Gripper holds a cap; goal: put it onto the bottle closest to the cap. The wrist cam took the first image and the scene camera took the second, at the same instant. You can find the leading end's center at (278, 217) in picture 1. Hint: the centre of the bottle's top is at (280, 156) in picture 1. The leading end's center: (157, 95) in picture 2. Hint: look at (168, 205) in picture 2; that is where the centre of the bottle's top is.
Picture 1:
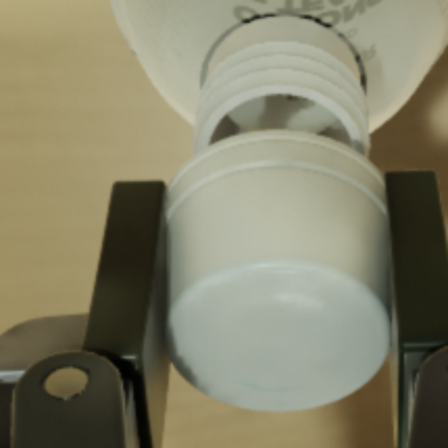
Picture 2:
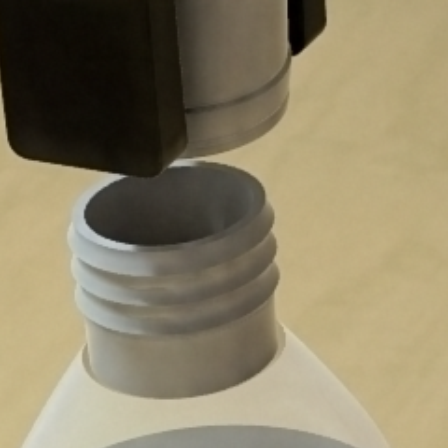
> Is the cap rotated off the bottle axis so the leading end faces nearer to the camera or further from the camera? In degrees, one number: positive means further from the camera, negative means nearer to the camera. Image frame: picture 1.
-8.4
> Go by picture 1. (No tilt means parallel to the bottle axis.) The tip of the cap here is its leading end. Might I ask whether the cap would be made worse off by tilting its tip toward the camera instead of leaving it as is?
Yes
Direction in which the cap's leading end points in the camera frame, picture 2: [0.01, 0.77, 0.64]
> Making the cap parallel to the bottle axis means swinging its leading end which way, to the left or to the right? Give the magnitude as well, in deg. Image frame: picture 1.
Right, 1.0°
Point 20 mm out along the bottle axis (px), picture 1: (278, 236)
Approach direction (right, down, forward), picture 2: [0.14, 0.80, 0.58]
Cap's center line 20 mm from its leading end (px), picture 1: (278, 324)
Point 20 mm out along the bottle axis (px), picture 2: (153, 60)
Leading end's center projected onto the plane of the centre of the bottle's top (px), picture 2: (168, 205)
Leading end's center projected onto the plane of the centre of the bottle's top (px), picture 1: (280, 157)
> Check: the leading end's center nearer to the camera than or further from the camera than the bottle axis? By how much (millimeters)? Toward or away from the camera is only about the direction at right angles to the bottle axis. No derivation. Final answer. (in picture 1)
Further, 0.1 mm
